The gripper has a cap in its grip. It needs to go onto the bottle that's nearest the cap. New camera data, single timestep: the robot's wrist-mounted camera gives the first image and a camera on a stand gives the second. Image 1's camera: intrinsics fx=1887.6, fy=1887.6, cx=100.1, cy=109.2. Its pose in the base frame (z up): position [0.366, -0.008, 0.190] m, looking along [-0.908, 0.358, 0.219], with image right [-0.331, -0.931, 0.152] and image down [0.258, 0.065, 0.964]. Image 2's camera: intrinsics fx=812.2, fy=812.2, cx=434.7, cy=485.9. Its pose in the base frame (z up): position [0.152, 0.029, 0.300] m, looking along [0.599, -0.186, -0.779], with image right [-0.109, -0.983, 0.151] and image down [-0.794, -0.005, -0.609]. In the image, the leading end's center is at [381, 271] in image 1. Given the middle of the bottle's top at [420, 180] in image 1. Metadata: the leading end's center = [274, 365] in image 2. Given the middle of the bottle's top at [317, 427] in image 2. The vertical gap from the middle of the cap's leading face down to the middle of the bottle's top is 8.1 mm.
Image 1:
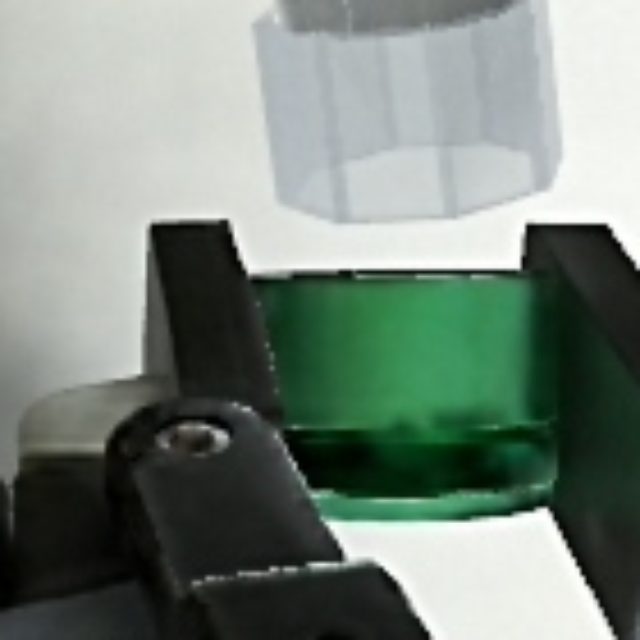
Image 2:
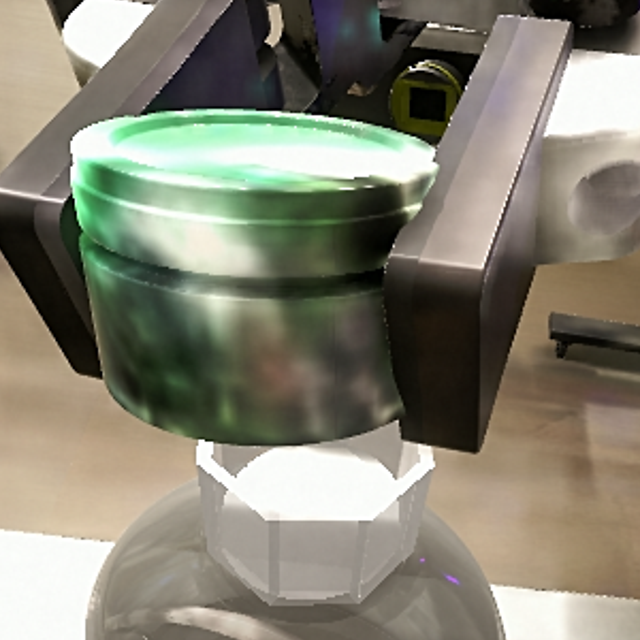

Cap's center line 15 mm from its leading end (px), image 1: [385, 442]
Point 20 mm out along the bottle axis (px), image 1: [446, 393]
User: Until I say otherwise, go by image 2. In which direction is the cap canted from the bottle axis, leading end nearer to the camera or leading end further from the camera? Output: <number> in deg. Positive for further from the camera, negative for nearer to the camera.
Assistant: -18.6
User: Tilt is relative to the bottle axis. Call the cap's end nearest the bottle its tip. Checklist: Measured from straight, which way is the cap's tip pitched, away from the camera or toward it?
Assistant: The tip is pitched 18.6° toward the camera.
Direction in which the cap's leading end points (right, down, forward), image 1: [-0.01, -1.00, 0.07]
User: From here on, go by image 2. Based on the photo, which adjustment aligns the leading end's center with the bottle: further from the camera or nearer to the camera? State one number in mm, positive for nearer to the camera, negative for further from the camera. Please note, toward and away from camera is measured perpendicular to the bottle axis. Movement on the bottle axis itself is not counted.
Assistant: 0.5
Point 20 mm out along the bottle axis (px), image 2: [326, 269]
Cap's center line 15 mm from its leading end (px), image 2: [269, 204]
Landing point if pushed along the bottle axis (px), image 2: [274, 422]
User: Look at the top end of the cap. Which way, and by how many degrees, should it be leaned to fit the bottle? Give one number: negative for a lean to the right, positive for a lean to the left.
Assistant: -2.1°
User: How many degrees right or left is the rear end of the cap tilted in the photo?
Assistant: 2.1° left.
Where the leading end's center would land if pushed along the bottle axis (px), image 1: [370, 184]
